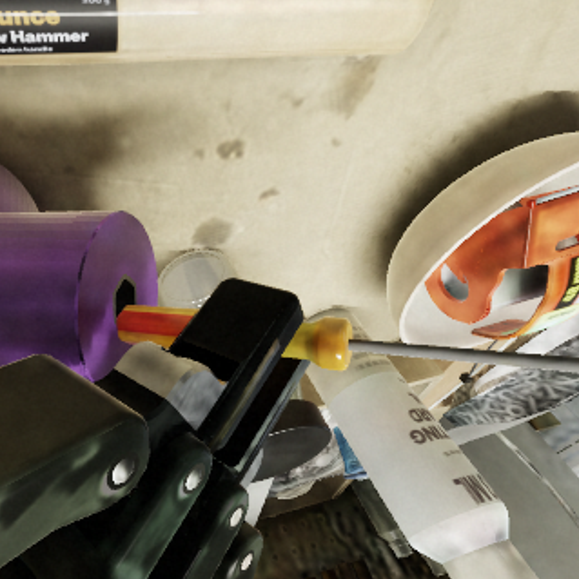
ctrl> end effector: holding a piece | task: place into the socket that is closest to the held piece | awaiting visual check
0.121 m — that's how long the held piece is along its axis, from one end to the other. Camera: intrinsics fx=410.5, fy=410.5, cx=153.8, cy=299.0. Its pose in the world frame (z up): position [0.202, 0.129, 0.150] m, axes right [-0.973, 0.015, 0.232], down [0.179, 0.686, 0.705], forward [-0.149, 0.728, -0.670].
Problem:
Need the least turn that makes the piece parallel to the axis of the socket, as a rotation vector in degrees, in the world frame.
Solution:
[-4, -9, -10]

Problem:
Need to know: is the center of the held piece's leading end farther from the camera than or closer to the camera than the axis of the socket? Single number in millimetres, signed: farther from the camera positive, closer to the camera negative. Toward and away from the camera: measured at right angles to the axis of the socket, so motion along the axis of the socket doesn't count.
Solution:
-1.7

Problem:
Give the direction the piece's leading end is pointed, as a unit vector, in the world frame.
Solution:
[0.70, 0.38, -0.60]

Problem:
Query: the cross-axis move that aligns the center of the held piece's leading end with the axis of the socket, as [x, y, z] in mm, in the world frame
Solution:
[-2.5, -3.0, -5.5]

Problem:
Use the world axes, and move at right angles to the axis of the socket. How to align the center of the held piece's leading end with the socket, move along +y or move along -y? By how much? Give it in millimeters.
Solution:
-y, 3.0 mm

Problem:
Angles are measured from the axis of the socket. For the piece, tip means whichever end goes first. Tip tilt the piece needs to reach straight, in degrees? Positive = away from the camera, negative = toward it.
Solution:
-14°

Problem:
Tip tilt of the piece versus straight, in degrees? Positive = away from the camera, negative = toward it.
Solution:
+14°
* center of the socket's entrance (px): [125, 302]
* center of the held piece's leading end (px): [126, 324]
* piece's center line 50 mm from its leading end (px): [297, 340]
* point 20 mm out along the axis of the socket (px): [188, 307]
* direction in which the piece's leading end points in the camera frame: [-0.81, -0.04, 0.58]
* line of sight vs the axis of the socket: 65 deg
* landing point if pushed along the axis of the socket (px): [121, 323]
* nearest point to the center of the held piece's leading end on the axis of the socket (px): [131, 302]
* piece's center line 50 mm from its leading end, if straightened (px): [305, 341]
